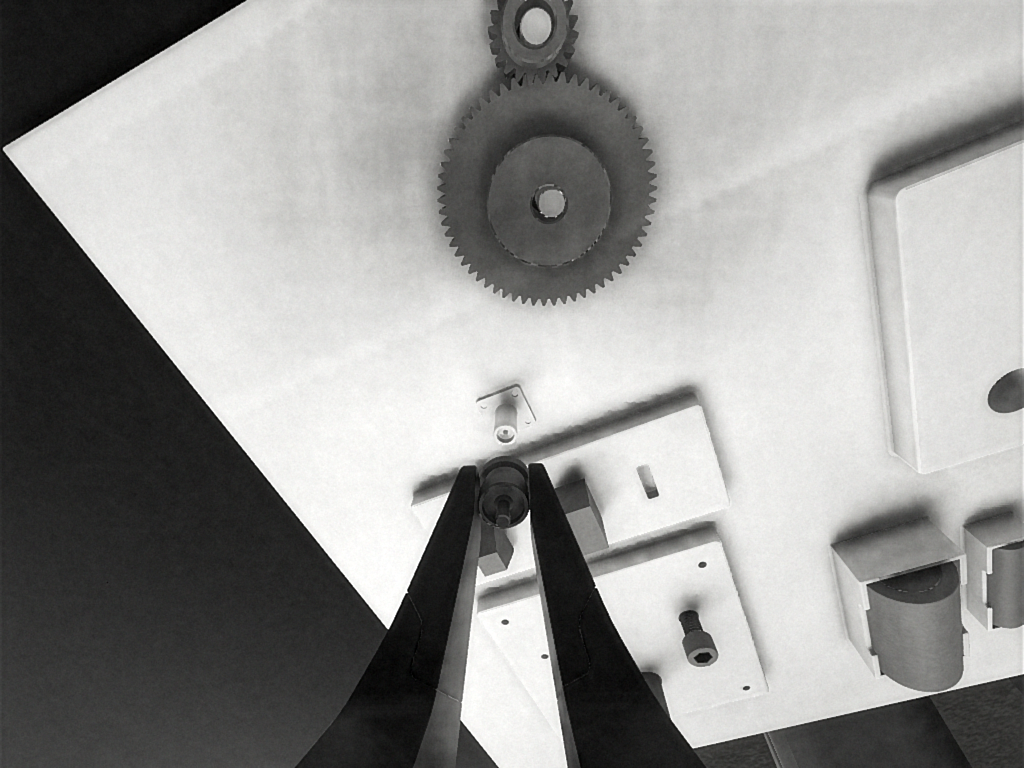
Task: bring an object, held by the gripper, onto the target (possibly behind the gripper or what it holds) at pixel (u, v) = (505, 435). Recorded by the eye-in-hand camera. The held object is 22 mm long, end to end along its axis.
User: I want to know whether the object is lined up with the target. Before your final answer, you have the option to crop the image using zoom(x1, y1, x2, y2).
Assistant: zoom(420, 360, 630, 570)
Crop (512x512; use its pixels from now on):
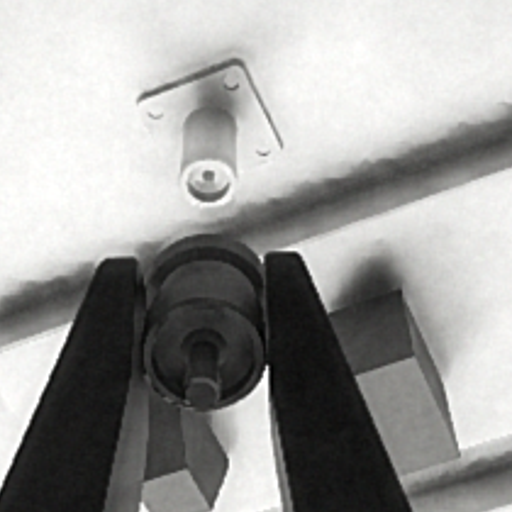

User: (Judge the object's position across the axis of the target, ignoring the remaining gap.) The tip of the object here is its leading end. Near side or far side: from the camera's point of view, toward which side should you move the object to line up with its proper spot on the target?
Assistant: Far side

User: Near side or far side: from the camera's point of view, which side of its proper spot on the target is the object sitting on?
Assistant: Near side

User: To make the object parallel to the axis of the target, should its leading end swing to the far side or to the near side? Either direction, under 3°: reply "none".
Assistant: Near side

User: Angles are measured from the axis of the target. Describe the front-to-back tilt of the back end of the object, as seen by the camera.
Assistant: Leaning toward the camera

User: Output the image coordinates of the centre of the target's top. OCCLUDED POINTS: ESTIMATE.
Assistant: x=208, y=183

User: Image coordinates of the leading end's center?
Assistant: x=208, y=289

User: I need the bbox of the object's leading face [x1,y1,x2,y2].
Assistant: [145, 231, 271, 344]

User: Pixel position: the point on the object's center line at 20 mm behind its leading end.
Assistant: x=202, y=383

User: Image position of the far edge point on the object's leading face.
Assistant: x=206, y=344

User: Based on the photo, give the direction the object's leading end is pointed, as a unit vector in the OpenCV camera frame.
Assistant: [0.02, -0.29, 0.96]

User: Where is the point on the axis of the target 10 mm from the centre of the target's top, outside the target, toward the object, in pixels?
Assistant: x=207, y=224

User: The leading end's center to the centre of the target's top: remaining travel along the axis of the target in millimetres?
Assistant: 29 mm

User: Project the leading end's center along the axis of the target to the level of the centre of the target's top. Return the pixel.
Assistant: x=211, y=159
